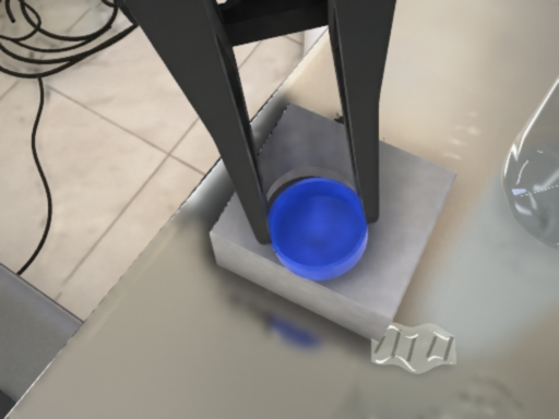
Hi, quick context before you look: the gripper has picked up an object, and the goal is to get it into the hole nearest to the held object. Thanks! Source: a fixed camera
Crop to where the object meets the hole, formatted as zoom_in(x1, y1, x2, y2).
zoom_in(140, 60, 470, 390)
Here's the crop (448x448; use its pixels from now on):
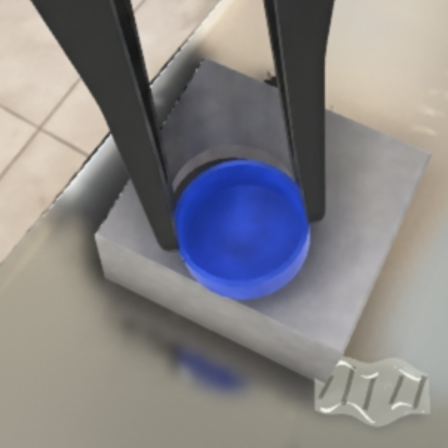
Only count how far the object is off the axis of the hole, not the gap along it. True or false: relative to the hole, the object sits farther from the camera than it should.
False
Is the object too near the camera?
Yes
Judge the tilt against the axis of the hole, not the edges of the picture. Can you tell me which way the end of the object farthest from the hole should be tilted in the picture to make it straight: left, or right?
Right
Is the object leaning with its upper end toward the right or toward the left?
Its upper end is leaning toward the left.
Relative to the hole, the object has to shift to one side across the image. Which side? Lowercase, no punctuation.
left
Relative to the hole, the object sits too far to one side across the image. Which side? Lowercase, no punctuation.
right
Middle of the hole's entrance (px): [235, 202]
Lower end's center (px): [245, 239]
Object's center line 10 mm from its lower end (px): [240, 222]
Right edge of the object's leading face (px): [309, 244]
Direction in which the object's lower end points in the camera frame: [0.15, 0.41, 0.90]
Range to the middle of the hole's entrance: 20.4 cm
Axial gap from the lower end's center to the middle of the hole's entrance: 7.7 mm
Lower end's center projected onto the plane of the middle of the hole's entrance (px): [243, 252]
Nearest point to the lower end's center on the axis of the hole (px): [236, 188]
